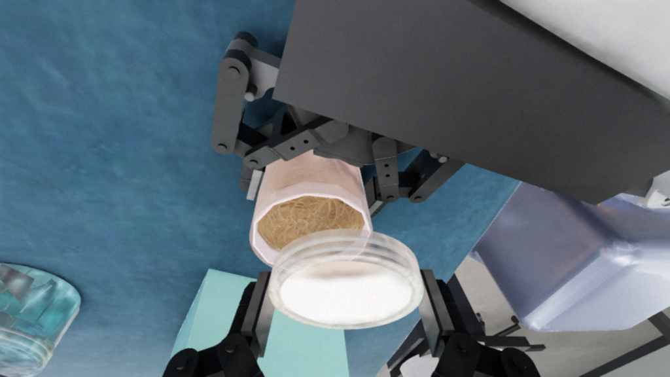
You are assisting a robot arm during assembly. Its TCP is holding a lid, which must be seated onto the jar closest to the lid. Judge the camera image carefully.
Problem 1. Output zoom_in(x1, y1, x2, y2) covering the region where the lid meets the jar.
zoom_in(170, 77, 470, 377)
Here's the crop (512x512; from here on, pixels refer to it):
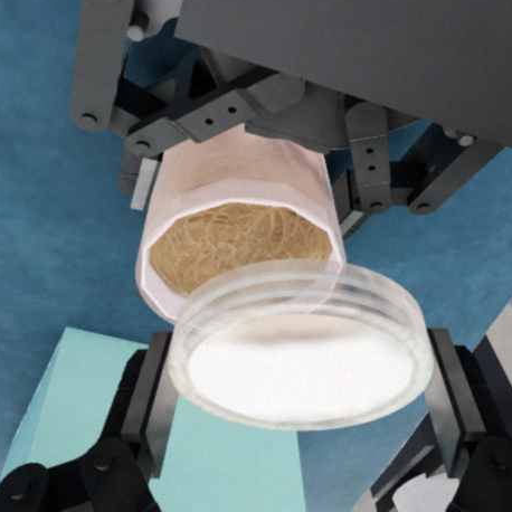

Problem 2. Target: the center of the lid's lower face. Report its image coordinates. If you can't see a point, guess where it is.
(298,337)

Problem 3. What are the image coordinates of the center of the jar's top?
(240,276)

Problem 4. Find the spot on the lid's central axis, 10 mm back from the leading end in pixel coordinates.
(299,365)

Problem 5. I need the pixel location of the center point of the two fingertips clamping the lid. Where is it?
(299,337)

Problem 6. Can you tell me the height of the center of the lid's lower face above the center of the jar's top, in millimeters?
26 mm

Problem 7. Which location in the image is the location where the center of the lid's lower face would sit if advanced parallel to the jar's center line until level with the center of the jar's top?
(290,278)

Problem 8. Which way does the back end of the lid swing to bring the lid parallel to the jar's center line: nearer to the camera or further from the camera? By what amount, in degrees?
nearer, 3°

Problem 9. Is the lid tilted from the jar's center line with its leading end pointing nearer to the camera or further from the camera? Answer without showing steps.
nearer

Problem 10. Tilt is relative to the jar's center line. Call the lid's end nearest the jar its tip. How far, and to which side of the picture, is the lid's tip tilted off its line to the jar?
6° to the right

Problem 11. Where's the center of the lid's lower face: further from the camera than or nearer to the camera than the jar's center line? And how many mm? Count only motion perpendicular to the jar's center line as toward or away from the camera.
further, 4 mm

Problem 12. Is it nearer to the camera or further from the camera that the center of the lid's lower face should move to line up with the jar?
nearer
